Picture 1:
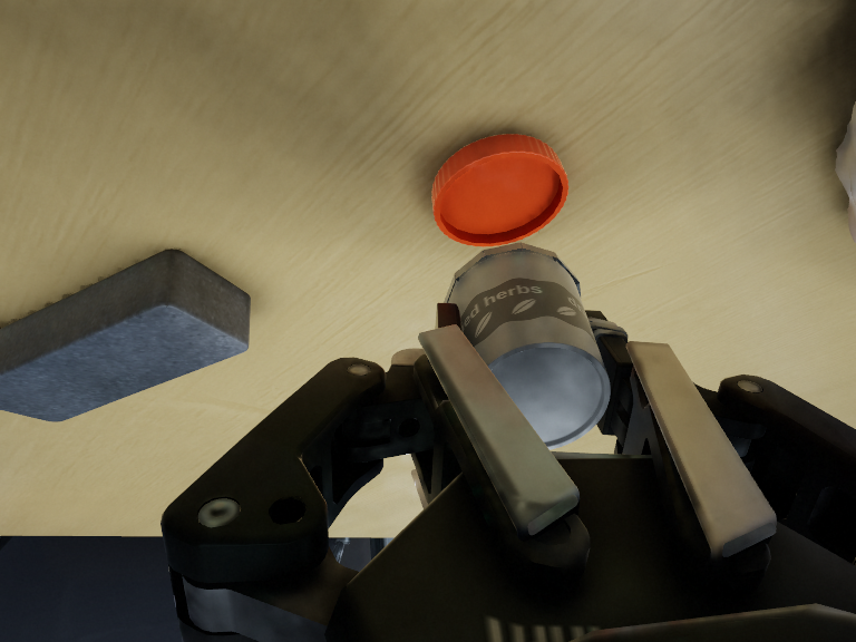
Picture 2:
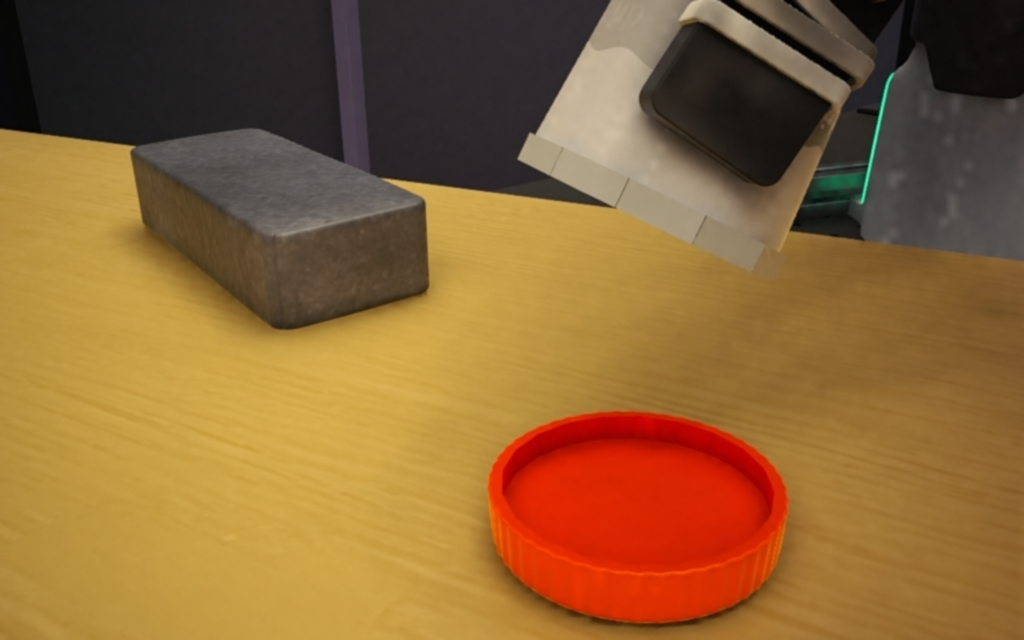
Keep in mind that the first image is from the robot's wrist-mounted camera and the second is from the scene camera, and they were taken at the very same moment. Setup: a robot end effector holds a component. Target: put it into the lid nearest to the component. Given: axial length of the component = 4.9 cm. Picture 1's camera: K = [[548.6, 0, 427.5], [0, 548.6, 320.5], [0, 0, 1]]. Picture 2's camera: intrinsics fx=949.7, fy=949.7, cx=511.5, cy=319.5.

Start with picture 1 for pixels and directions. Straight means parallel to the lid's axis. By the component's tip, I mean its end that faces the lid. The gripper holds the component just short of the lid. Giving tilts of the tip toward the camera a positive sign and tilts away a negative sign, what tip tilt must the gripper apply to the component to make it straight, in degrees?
+29°

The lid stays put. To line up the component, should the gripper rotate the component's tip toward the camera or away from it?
Rotate the tip 29° toward the camera.

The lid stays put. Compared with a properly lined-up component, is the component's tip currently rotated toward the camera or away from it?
The tip is rotated 29° away from the camera.

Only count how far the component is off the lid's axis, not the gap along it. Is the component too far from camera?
No

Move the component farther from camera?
Yes

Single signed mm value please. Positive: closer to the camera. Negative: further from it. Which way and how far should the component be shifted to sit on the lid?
-3

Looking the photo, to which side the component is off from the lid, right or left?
Left
